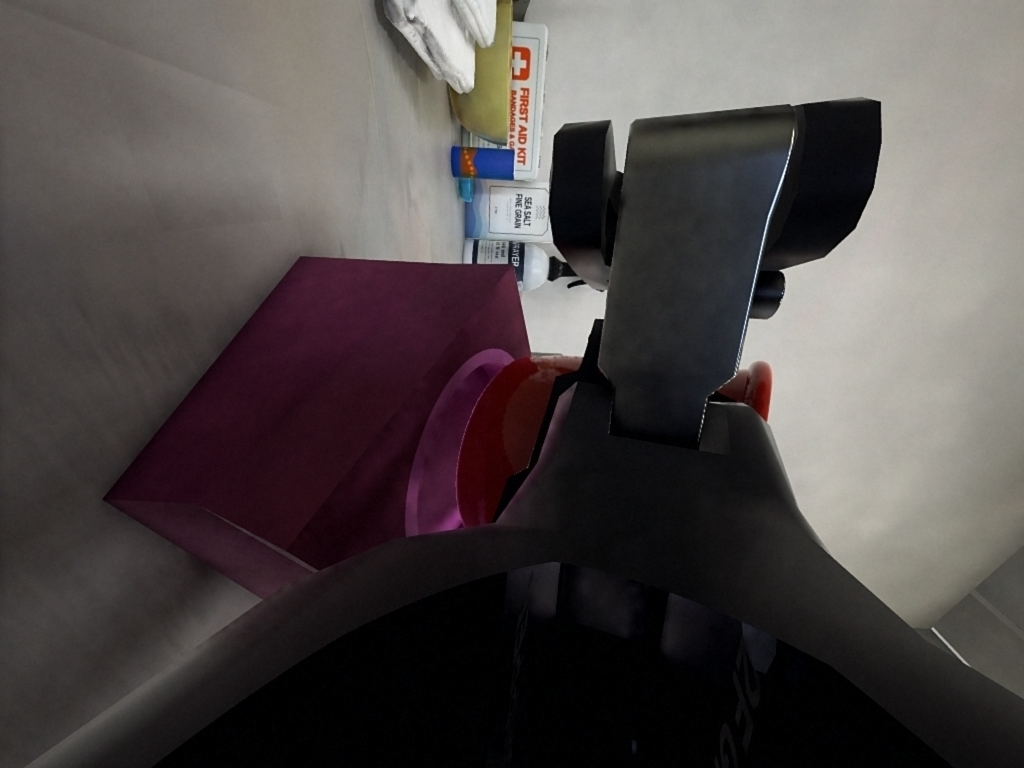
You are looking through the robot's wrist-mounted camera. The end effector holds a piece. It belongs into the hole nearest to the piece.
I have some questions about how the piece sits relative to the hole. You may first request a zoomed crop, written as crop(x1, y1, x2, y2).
crop(230, 280, 590, 640)
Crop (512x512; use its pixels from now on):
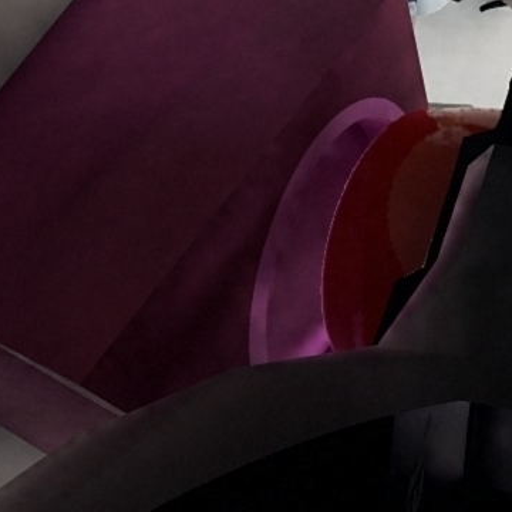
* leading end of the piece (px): [404, 238]
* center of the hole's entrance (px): [360, 257]
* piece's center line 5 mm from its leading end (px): [418, 242]
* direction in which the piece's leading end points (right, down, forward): [-0.84, -0.14, 0.52]
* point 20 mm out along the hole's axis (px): [423, 274]
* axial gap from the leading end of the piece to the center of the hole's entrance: 9 mm
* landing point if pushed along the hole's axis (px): [377, 232]
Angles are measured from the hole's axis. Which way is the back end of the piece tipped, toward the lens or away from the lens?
Toward the lens
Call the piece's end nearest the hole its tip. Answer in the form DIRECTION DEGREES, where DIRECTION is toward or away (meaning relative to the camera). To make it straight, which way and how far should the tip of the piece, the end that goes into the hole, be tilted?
toward 8
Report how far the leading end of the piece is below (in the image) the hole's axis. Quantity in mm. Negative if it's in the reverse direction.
-8
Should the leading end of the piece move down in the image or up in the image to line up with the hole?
down
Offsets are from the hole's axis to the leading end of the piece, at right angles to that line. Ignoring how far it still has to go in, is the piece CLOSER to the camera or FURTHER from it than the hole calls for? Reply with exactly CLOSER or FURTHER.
FURTHER
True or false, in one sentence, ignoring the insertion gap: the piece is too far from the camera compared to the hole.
True, it is too far from the camera.
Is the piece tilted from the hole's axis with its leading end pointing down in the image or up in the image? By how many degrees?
2 deg up
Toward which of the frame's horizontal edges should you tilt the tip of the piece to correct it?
Toward the bottom edge
